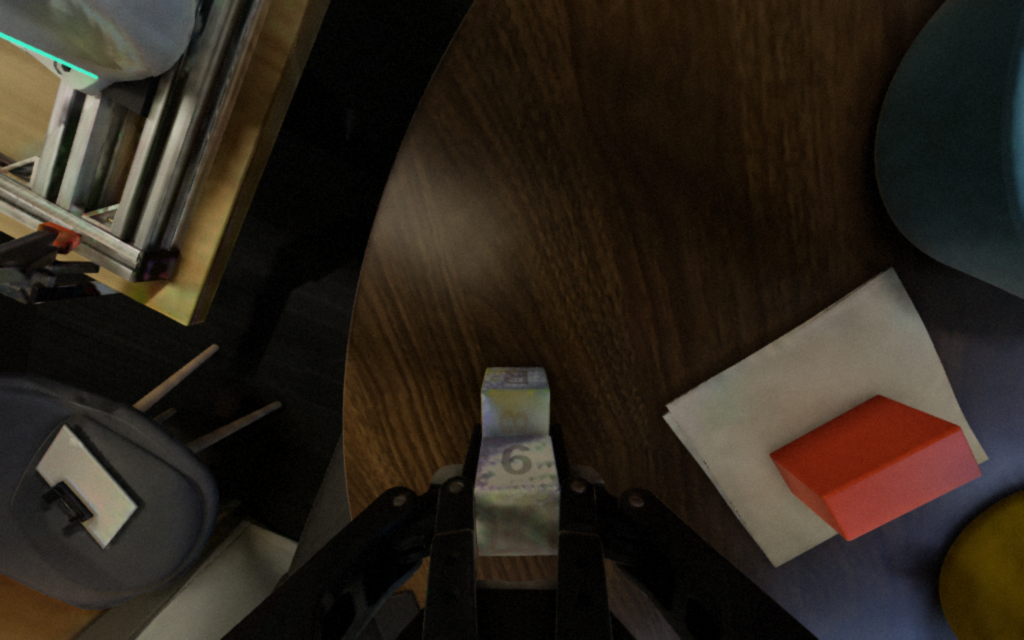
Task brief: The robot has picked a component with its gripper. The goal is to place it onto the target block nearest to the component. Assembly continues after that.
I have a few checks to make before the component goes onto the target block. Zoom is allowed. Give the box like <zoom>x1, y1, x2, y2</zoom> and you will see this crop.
<zoom>430, 360, 660, 590</zoom>
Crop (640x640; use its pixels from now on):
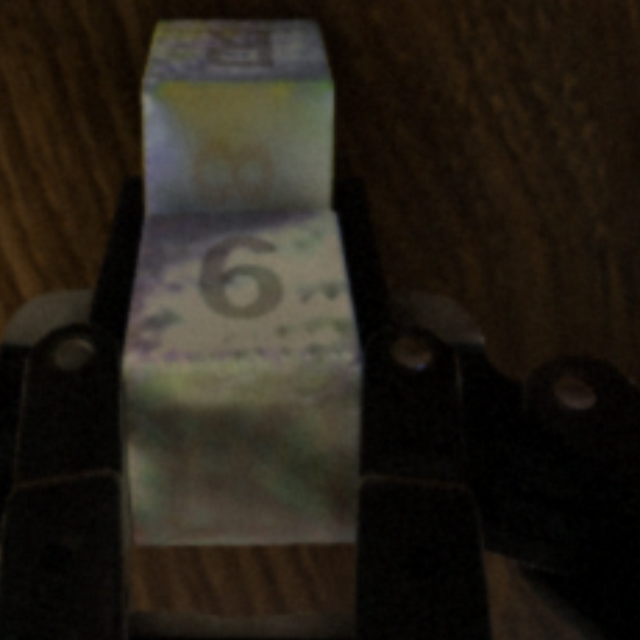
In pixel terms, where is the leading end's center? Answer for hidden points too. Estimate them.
(242, 289)
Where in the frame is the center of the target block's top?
(238, 173)
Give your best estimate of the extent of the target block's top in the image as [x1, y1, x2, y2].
[139, 83, 335, 258]
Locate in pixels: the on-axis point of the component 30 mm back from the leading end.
(243, 454)
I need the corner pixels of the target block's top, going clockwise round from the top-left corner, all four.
(139, 84), (335, 83), (332, 257), (144, 258)
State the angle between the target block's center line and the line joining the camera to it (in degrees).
29 deg
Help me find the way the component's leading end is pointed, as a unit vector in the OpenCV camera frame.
[0.01, -0.27, 0.96]
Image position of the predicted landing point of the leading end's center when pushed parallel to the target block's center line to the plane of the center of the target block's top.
(241, 283)
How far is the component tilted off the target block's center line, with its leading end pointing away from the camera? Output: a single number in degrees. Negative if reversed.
-4
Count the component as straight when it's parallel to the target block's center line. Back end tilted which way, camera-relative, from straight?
Away from the camera.
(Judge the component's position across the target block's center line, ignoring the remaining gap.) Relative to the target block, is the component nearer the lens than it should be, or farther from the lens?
Farther
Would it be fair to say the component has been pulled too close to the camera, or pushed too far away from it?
pushed
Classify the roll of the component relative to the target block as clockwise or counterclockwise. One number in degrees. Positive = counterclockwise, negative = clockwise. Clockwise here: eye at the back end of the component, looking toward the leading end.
1
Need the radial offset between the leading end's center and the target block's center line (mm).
19.3 mm
